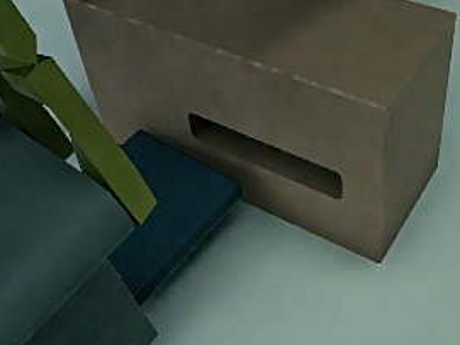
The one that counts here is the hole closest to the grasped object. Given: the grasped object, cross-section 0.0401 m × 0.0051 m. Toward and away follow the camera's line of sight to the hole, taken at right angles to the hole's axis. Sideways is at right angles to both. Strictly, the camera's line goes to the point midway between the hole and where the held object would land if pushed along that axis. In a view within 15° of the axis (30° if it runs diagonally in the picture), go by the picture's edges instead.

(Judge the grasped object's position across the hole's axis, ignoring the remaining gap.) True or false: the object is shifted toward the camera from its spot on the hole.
False
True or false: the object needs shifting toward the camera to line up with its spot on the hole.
True
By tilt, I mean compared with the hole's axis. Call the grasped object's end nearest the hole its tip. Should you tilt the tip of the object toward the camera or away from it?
away
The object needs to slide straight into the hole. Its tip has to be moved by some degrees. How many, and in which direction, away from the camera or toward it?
10 degrees, away from the camera.
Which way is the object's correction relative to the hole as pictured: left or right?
Right
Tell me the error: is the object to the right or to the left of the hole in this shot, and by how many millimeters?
To the left, 13 millimeters
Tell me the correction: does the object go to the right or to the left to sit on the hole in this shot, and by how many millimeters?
To the right, 13 millimeters
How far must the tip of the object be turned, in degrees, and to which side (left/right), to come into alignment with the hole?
2 degrees, left
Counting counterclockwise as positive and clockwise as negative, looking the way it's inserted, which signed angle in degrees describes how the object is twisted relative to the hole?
7°
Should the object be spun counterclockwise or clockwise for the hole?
Clockwise
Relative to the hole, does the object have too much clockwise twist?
No.
